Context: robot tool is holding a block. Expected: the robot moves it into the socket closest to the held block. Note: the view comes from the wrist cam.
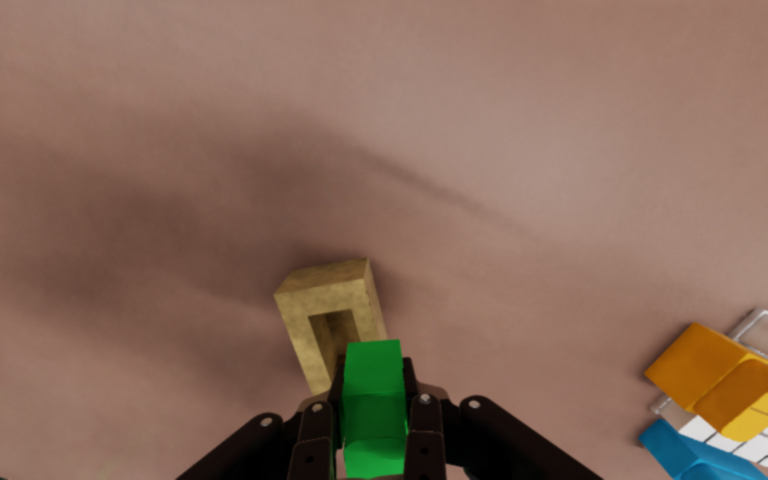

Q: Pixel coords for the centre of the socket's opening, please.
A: (340, 348)
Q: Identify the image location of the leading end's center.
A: (377, 381)
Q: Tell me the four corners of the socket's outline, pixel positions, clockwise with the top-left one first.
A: (307, 316), (351, 308), (371, 377), (331, 383)
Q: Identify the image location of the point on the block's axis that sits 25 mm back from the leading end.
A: (378, 418)
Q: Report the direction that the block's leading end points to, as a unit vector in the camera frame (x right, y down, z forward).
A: [-0.04, -0.31, 0.95]
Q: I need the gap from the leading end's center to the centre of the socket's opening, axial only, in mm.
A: 29.5
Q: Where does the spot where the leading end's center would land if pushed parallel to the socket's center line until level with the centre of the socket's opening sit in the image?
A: (379, 348)
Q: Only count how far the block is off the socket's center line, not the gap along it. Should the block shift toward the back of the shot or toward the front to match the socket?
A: Toward the back
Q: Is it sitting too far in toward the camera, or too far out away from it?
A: Too far in toward the camera
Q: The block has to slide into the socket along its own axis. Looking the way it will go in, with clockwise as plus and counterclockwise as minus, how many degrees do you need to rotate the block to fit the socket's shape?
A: -8°
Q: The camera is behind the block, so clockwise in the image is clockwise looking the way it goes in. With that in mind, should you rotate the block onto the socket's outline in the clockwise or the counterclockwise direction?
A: Rotate it in the counterclockwise direction.
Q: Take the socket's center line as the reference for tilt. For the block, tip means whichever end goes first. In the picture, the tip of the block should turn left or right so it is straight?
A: right
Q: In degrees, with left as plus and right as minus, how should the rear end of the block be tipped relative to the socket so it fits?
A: +3°
